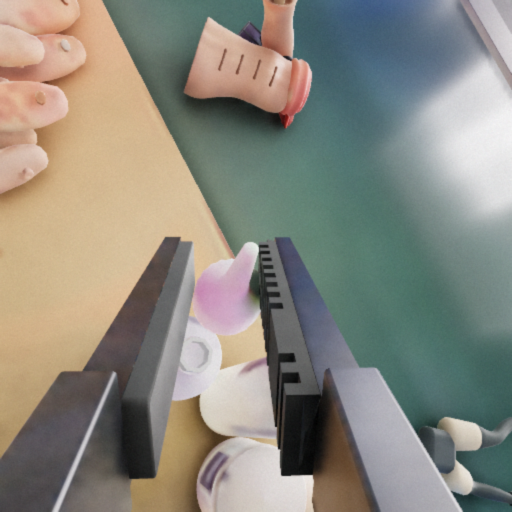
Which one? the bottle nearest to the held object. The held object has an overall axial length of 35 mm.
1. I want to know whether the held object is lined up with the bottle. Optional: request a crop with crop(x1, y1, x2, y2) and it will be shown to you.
crop(120, 180, 370, 430)
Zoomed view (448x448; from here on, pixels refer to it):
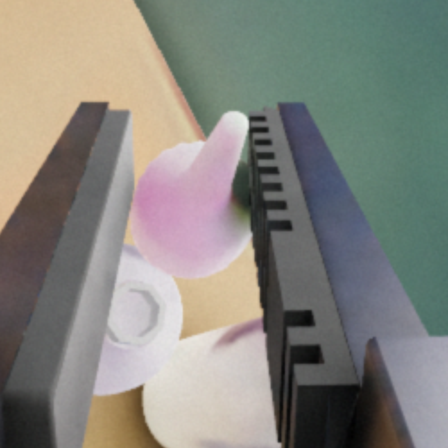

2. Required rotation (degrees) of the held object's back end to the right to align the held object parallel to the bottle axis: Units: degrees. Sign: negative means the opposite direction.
12

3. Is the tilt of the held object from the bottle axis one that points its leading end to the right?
yes

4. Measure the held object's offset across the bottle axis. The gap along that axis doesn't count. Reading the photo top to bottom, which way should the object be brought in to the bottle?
Toward the bottom

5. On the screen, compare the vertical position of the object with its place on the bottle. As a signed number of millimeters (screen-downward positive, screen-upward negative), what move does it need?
+10 mm

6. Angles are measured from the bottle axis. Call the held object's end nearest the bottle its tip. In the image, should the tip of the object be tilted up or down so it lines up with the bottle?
up

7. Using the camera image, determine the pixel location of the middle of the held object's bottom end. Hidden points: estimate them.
(188, 220)

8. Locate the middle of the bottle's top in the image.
(136, 312)

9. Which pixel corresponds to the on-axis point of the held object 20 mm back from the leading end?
(208, 172)

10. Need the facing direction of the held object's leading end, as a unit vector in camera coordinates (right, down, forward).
[-0.18, 0.38, 0.91]

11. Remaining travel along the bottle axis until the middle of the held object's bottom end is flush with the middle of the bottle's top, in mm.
Hard to tell when looking along the axis: about 48 to 64 mm. A side view would help.

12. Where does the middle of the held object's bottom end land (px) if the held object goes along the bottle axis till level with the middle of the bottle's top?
(107, 262)

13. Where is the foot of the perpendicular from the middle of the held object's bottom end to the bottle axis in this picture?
(231, 292)

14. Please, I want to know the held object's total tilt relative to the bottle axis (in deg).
13
